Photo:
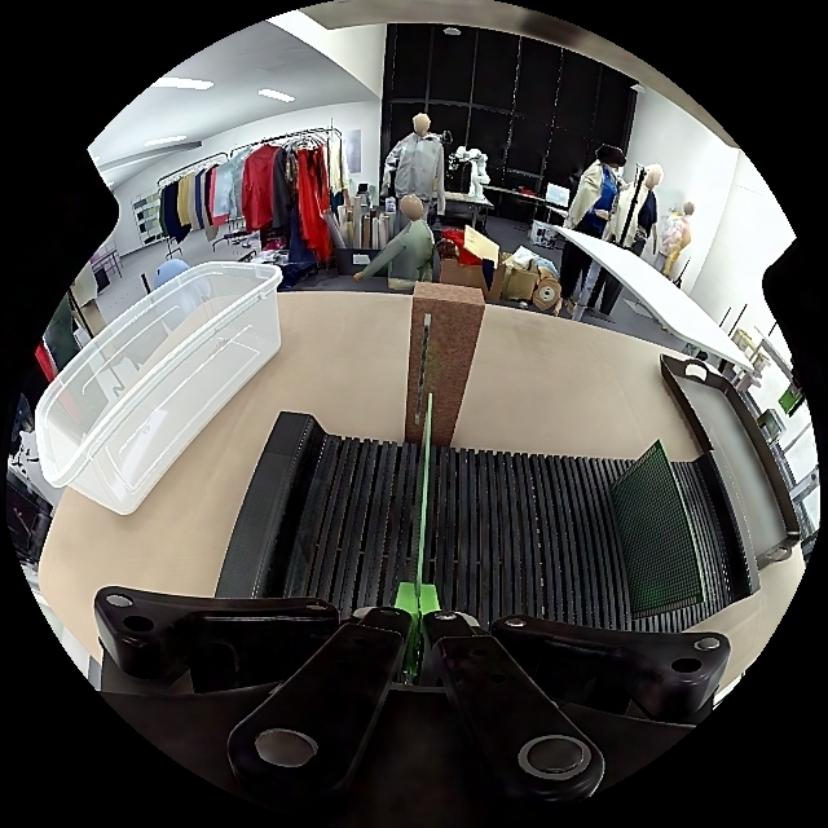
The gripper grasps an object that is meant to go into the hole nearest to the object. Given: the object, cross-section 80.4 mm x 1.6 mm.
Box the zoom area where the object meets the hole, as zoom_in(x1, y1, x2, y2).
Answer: zoom_in(150, 260, 570, 680)
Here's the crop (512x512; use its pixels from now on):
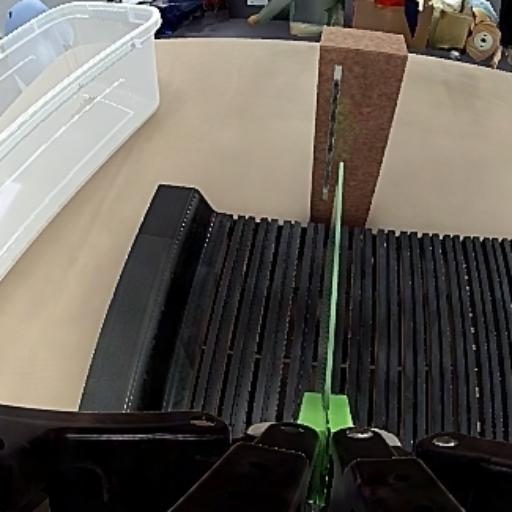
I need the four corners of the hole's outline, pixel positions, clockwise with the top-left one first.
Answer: [334, 79], [340, 79], [327, 192], [323, 191]
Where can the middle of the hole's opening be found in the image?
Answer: [330, 143]
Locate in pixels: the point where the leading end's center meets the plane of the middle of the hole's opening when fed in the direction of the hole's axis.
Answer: [336, 172]
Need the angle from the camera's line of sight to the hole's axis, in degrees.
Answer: 42°
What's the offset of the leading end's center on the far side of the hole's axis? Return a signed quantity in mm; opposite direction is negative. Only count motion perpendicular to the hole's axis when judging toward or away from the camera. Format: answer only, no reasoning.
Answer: 22
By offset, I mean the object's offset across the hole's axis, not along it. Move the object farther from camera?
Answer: No
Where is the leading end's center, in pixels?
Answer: [333, 218]
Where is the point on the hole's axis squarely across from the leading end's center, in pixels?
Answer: [326, 190]
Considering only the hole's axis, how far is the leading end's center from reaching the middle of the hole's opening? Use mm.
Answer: 33 mm
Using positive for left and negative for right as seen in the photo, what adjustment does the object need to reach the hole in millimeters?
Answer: +5 mm
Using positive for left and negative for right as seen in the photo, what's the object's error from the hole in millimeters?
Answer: -5 mm
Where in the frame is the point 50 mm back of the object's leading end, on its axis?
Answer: [326, 305]
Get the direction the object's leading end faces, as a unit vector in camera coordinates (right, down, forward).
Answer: [0.07, -0.72, 0.69]
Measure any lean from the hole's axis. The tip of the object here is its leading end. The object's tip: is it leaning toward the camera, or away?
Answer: away
